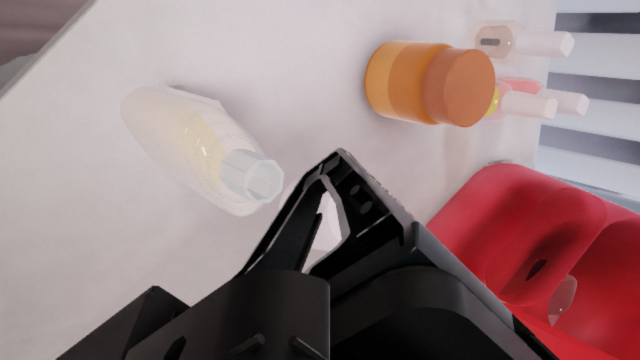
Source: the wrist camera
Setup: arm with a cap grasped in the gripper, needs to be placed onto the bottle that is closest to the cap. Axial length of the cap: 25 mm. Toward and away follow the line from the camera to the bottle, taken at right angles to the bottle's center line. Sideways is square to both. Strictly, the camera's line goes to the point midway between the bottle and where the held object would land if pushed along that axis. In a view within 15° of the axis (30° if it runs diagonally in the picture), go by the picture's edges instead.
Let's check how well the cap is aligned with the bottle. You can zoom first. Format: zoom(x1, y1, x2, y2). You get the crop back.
zoom(170, 110, 370, 310)
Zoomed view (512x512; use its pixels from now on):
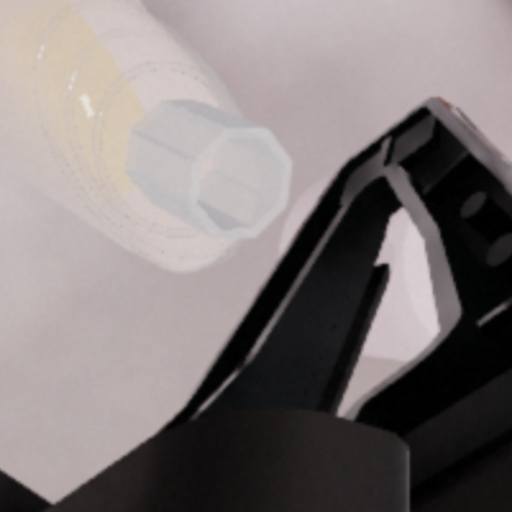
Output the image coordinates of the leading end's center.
[360, 260]
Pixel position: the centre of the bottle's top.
[241, 183]
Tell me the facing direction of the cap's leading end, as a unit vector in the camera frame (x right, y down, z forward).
[-0.54, 0.05, 0.84]
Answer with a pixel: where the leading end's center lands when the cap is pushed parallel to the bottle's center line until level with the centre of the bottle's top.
[208, 183]
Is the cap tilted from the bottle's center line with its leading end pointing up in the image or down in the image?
Down
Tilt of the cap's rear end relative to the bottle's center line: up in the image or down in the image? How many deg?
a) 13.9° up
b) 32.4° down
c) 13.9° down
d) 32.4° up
a
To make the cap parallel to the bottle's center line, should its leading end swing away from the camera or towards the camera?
Towards
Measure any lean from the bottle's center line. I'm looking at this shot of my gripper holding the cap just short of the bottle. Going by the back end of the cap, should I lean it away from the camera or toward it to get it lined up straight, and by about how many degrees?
Away from the camera, 9.7°
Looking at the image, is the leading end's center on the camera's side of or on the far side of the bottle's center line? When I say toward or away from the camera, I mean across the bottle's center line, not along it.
Camera's side
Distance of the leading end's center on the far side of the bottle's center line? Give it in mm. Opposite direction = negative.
-4.7
